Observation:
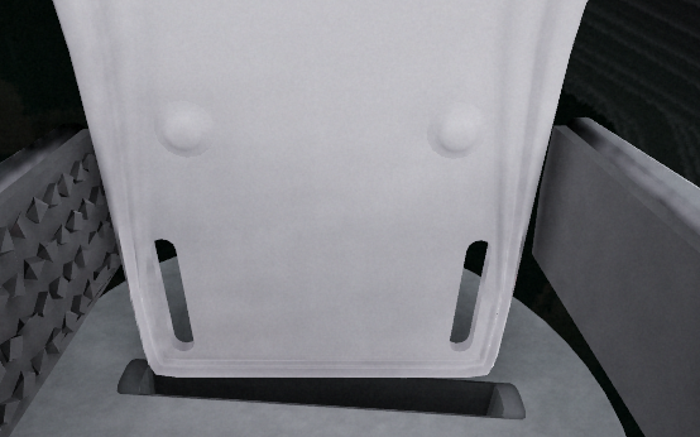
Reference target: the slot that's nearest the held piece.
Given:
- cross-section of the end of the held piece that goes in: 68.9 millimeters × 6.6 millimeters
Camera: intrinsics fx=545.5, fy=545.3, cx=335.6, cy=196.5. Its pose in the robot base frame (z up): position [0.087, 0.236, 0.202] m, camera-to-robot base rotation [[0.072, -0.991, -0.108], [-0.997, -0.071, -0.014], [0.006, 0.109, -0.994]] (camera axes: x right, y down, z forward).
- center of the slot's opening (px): [323, 388]
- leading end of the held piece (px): [322, 367]
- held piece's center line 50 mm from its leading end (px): [321, 128]
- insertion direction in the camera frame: [-0.07, 0.88, 0.48]
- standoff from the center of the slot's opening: 3 mm
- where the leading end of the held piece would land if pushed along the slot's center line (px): [321, 376]
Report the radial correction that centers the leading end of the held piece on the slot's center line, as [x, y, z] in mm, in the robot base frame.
[-1.1, -0.5, 2.7]
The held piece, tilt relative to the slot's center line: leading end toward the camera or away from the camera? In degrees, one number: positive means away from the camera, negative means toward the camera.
-0.8
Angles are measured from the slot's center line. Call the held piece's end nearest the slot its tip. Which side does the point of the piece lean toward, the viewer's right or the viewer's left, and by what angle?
The viewer's right, 3.5°
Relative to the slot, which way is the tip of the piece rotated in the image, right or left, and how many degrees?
Right, 3.5 degrees
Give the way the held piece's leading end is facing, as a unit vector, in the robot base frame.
[-0.93, -0.06, -0.36]
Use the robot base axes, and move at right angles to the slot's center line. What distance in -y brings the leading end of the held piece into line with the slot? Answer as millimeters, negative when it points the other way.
0
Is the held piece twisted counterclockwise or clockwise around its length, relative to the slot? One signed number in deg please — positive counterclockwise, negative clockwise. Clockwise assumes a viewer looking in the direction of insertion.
1.5
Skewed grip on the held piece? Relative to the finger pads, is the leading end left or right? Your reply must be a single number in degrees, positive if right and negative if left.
-1.1
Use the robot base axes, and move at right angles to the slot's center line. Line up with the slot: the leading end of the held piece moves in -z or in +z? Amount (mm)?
+z, 3 mm
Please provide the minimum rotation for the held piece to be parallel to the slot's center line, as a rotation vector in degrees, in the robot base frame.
[1, -1, -3]
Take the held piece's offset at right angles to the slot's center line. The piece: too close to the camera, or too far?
Too far
